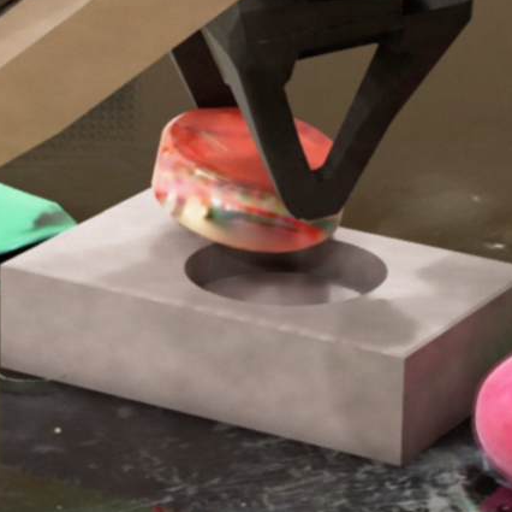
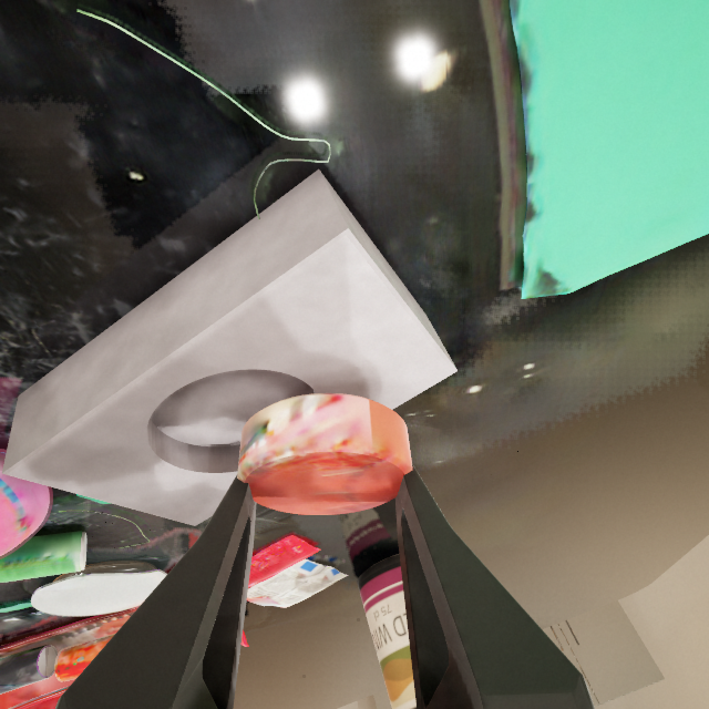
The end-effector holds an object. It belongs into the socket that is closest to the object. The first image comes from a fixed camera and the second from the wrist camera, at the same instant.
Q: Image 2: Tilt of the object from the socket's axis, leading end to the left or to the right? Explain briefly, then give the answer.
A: Leading end at (325, 433)
10 mm back along its center line: (325, 462)
If it were straight, that would be at (333, 460)
The difference has a component of 7.5 px to the left
At about 3.26 px/mm, that's 7.5 / 3.26 = 2.3 mm
Its rear end leans asin(2.3 / 10) = 13° that way, so its leading end points to the right
Final answer: right

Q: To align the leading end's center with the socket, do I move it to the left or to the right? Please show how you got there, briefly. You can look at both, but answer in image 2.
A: Leading end at (325, 433), socket at (238, 426)
Gap along the axis ≈ 9.3 mm
Pushed straight in, it lands at (318, 410)
Its miss has a component of 81.2 px to the right
Scale that way ≈ 3.11 px/mm
Offset = 81.2 / 3.11 = 26.1 mm
Final answer: left

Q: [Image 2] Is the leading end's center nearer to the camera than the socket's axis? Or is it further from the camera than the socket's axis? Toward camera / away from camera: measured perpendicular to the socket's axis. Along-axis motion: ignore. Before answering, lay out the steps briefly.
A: Image 2: leading end at (325, 433), socket at (238, 426)
Image 1: leading end at (245, 205), socket at (285, 269)
Let g be the gap along the axis, d the offset away from image 2's camera, and s the offset to the right in image 2
s ≈ 26.1 mm
In image 2 it looks 7.2 mm out along the axis: 0.82 g + 0.57 d - 0.06 s = 7.2
In image 1 it looks -11.5 mm across the axis (right is positive): 0.86 d - 0.5 s = -11.5
Solving: g = 9.4 mm, d = 1.8 mm
Final answer: further

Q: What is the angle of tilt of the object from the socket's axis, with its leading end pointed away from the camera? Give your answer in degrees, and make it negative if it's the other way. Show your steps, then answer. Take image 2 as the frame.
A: If it were straight, the object would be seen about 58° from end-on
It's seen about 62° from end-on
Its rear end leans 62 - 58 = 4° further from the camera, so its leading end points nearer to the camera
Final answer: -4

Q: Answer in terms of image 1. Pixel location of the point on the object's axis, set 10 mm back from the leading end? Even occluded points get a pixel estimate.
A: (252, 174)

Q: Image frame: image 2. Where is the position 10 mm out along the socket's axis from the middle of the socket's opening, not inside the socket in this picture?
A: (243, 453)

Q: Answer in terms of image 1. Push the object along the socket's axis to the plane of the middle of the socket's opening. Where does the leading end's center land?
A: (244, 238)

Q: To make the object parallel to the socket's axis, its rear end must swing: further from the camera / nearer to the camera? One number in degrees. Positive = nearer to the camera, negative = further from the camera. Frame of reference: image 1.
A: -10

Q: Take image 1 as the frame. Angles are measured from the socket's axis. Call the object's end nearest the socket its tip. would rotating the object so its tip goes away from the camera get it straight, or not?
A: no
